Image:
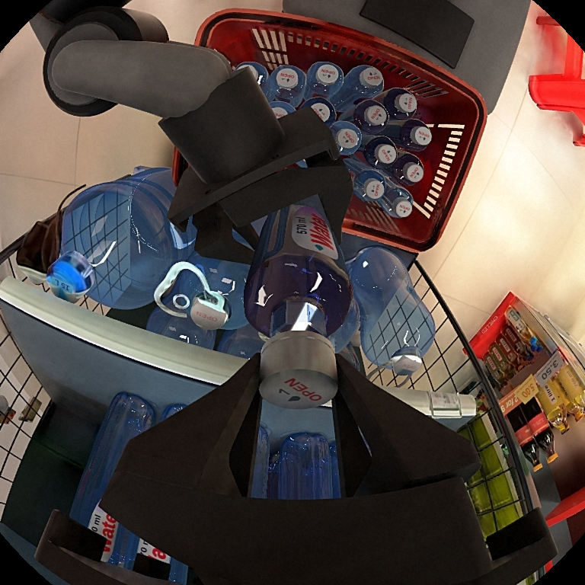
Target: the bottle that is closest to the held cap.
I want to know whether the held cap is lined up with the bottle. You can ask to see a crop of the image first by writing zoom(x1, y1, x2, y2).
zoom(240, 280, 360, 400)
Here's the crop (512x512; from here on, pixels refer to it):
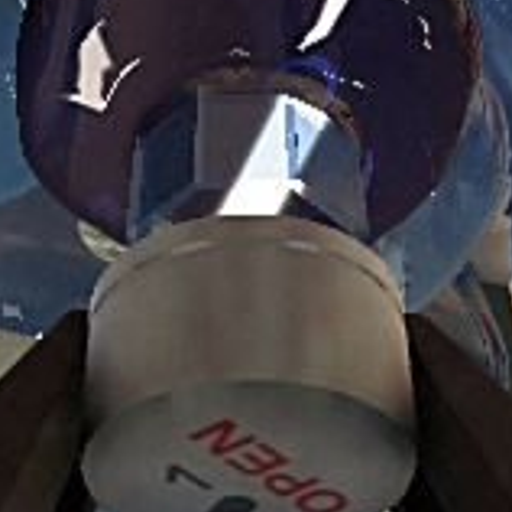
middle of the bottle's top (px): [247, 268]
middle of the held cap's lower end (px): [246, 320]
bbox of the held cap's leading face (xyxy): [91, 209, 401, 409]
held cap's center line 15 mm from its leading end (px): [248, 442]
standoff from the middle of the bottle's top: 5.4 mm
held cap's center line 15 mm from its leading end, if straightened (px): [247, 439]
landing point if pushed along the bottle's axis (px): [246, 281]
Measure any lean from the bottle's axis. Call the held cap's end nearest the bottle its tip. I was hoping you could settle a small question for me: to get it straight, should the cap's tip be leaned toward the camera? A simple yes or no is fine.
No
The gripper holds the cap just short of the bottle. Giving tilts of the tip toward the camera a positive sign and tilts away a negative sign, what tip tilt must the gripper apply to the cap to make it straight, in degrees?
-1.6°
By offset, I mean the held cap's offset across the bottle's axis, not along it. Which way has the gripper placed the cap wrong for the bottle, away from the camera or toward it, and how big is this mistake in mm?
Away from the camera, 2.0 mm.
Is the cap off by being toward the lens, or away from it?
Away from the lens, 2.0 mm.
